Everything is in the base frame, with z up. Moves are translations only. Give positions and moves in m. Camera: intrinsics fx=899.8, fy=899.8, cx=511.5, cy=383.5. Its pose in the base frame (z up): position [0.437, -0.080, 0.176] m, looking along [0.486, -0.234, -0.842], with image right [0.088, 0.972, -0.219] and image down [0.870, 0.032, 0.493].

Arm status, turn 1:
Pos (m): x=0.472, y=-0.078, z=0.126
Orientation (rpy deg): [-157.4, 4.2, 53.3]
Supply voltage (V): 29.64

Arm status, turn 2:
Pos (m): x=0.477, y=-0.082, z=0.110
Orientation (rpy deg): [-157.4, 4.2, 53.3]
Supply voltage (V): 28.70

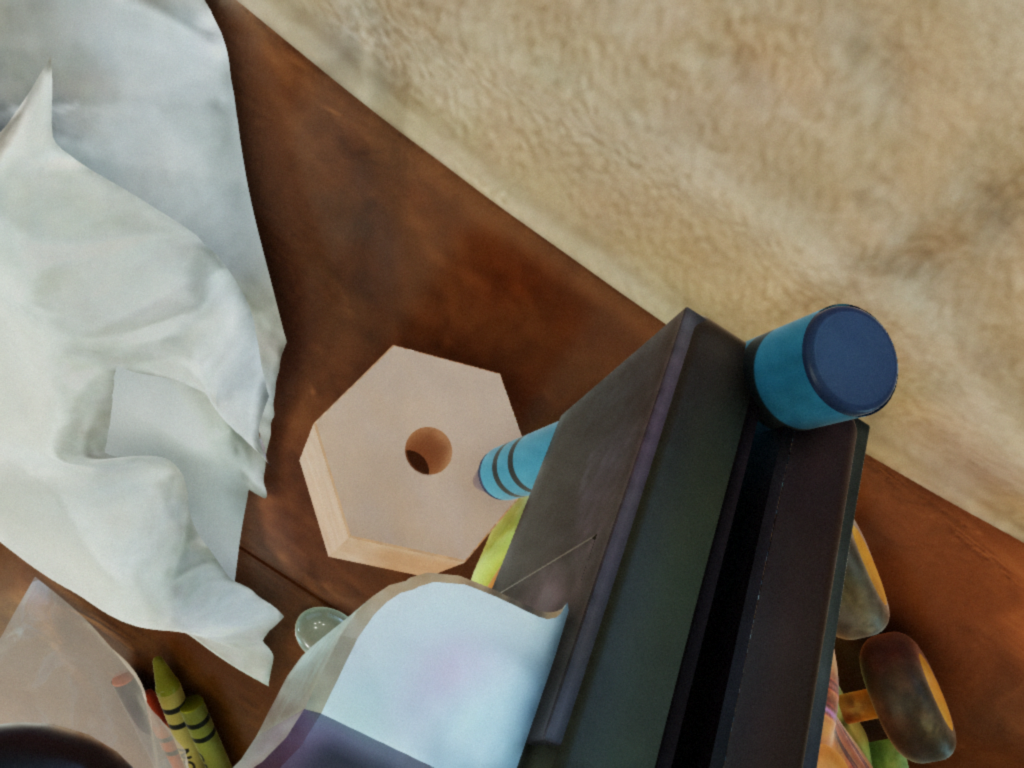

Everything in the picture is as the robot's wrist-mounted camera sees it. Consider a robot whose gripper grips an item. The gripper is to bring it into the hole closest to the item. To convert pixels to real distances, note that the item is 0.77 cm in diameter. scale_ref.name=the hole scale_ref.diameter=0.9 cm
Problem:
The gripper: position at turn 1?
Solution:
x=0.472, y=-0.078, z=0.126

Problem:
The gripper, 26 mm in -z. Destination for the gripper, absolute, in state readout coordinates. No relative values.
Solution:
x=0.477, y=-0.082, z=0.084

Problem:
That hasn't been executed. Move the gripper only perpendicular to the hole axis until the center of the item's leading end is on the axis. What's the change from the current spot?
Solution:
x=-0.008, y=-0.003, z=-0.007

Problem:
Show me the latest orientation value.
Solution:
[-157.4, 4.2, 53.3]
